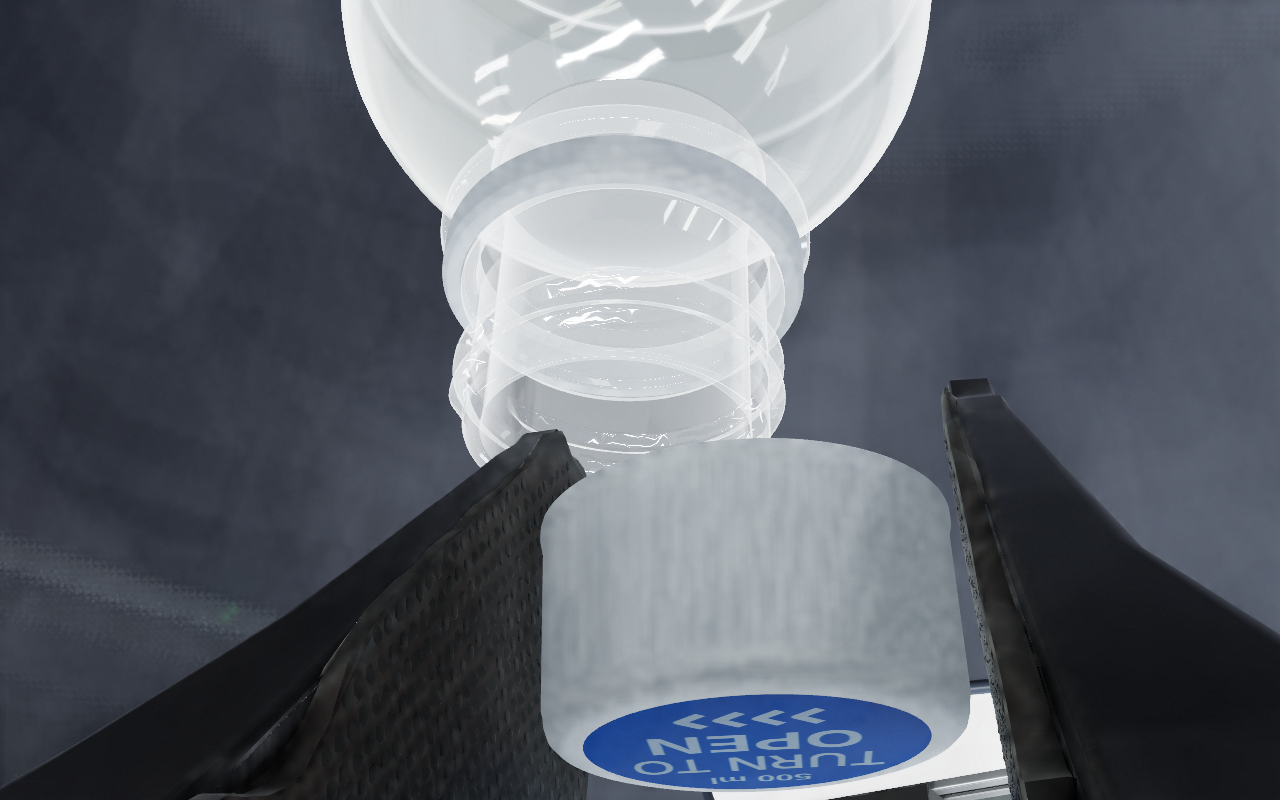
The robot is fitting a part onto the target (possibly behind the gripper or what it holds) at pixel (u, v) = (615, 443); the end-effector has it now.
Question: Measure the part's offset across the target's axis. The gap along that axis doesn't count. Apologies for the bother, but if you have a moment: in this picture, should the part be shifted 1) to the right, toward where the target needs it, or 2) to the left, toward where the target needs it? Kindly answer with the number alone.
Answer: 2
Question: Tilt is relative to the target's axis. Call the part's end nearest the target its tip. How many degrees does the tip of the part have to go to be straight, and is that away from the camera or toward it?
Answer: 5°, away from the camera
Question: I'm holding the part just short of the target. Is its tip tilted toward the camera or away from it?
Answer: Toward the camera.
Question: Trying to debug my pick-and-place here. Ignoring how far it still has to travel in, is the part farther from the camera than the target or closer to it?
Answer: Farther
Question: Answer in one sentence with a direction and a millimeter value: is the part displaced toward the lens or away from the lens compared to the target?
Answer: It is displaced 1 mm away from the lens.
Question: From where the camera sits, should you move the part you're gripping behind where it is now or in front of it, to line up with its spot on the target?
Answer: In front
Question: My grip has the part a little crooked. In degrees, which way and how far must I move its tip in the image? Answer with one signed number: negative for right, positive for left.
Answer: -2°
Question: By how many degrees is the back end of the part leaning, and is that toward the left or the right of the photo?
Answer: 2°, toward the right.
